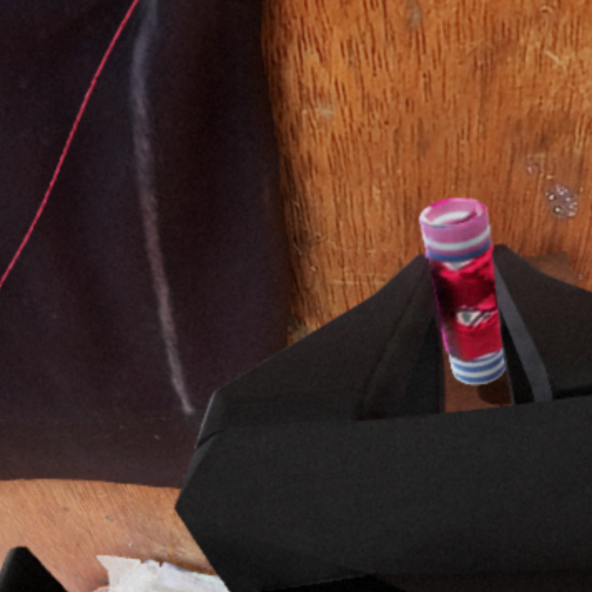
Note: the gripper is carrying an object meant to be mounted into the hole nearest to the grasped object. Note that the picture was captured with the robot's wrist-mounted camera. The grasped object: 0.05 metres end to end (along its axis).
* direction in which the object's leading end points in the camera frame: [0.12, 0.70, 0.70]

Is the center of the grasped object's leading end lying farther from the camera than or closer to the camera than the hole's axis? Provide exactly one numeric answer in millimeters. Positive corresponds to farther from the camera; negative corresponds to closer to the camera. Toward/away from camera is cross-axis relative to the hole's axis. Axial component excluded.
-0.6

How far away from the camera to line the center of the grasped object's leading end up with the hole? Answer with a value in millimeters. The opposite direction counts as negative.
+0.6
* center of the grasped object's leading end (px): (479, 367)

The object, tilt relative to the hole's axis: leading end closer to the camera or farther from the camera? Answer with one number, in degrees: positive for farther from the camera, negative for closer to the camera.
+11

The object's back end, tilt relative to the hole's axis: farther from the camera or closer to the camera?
closer
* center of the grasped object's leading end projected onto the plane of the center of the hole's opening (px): (483, 392)
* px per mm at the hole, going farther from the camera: 2.7

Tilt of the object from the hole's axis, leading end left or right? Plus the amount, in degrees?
0°
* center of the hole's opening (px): (506, 387)
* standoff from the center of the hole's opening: 8.6 mm
